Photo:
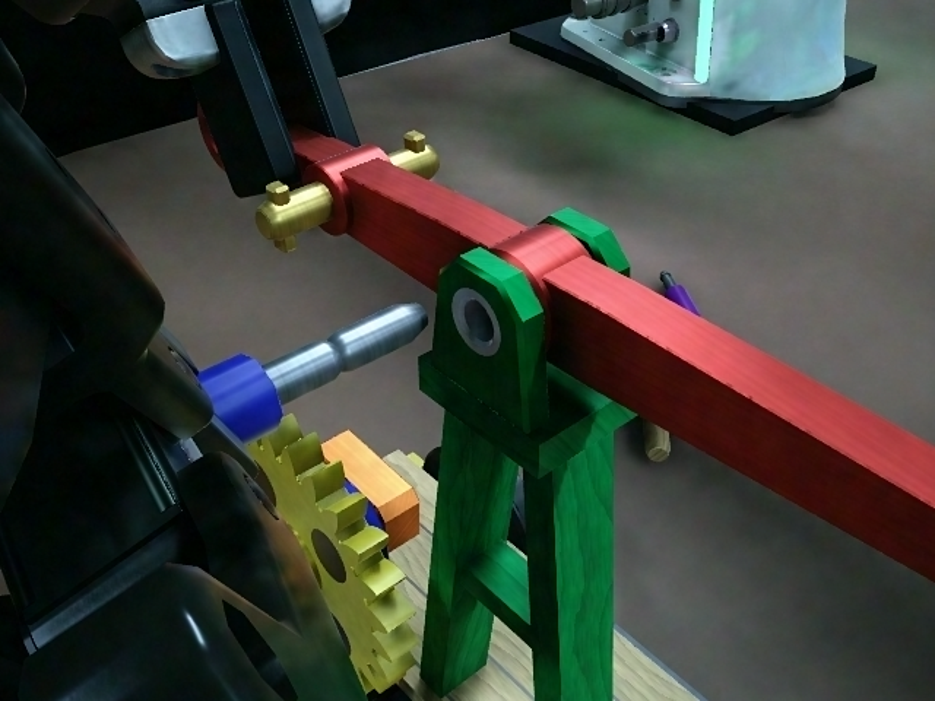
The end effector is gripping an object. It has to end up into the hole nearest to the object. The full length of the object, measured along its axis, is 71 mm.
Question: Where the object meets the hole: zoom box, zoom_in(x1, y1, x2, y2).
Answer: zoom_in(280, 200, 540, 460)
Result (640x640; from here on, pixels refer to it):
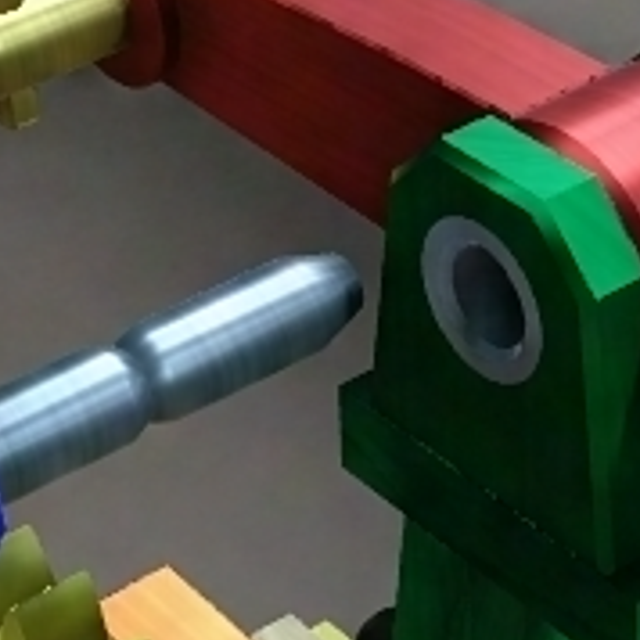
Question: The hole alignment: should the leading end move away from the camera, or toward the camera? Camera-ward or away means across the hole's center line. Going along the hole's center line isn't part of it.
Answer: Toward
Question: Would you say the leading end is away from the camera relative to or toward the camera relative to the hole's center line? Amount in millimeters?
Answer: Away, 10.3 mm
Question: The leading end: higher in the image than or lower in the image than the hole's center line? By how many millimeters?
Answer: Higher, 5.2 mm
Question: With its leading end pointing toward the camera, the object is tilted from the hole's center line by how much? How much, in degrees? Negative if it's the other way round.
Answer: -0.6
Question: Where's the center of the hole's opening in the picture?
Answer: (482, 300)
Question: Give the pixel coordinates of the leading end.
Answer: (343, 283)
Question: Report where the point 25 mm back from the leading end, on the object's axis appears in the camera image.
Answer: (38, 428)
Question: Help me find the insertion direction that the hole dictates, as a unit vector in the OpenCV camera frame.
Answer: [0.75, -0.40, 0.53]
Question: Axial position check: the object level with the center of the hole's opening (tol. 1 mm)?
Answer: No
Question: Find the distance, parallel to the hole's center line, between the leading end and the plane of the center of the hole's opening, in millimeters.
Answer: 3.0 mm
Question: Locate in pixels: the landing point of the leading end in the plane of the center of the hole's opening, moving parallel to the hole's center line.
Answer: (376, 267)
